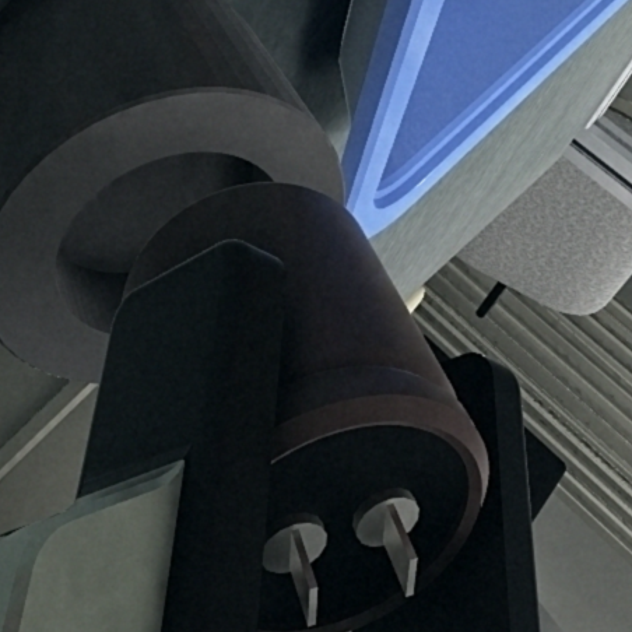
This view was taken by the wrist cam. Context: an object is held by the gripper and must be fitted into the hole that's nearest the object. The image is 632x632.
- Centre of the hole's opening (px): (176, 248)
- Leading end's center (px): (248, 284)
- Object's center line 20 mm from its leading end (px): (289, 395)
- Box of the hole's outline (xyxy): [55, 152, 285, 337]
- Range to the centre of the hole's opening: 14.8 cm
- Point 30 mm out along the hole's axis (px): (244, 406)
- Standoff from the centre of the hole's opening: 17.6 mm
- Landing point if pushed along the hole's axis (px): (207, 201)
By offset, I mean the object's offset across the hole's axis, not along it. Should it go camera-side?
No.
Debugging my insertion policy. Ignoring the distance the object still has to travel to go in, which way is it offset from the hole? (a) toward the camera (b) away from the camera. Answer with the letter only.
a
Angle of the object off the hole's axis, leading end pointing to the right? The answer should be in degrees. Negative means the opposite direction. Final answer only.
4
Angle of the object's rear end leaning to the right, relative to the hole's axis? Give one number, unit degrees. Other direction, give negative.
-4
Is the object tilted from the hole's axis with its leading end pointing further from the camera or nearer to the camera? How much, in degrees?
7° further
